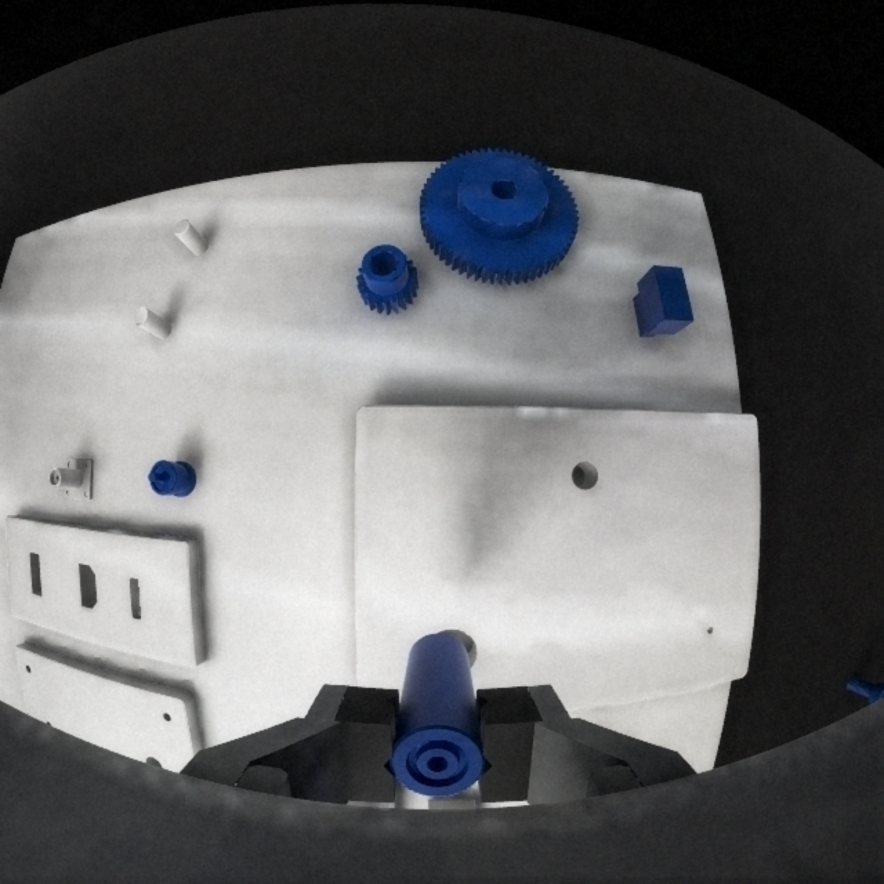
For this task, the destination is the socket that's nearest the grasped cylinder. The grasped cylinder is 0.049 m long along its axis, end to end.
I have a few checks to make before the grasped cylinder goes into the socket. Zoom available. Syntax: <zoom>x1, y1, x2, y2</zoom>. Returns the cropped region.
<zoom>280, 500, 570, 790</zoom>
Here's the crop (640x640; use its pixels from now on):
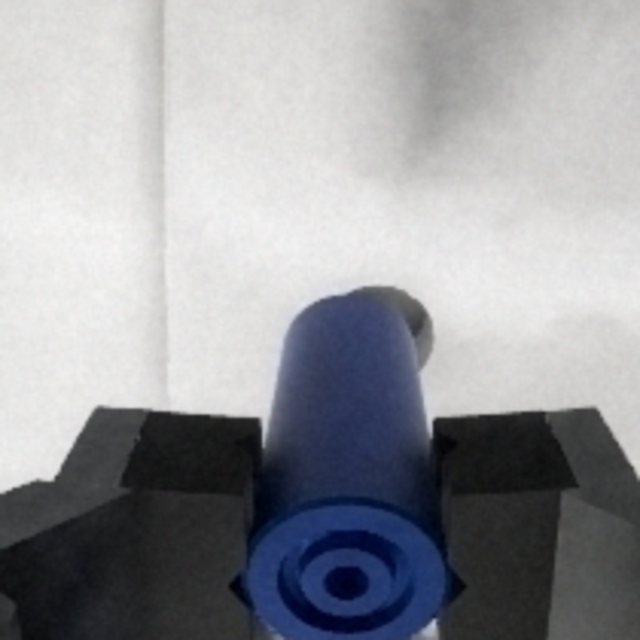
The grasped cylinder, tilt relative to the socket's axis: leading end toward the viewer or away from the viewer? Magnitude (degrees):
1 degree toward
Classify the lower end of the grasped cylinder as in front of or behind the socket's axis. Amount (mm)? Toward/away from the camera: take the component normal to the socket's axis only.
8 mm in front
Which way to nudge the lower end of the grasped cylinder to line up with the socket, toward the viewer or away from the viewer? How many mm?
8 mm away
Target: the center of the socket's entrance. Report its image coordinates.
(377, 338)
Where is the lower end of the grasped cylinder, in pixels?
(348, 353)
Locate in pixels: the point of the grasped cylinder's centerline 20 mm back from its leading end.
(348, 424)
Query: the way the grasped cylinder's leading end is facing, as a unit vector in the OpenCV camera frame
[0.00, 0.09, 1.00]
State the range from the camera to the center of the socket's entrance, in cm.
15.4 cm
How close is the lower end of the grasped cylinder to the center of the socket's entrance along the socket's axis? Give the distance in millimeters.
26 mm
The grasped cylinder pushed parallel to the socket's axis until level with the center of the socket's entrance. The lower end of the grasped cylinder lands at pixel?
(348, 289)
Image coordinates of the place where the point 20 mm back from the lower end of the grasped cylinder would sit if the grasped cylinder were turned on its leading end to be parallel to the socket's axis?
(349, 420)
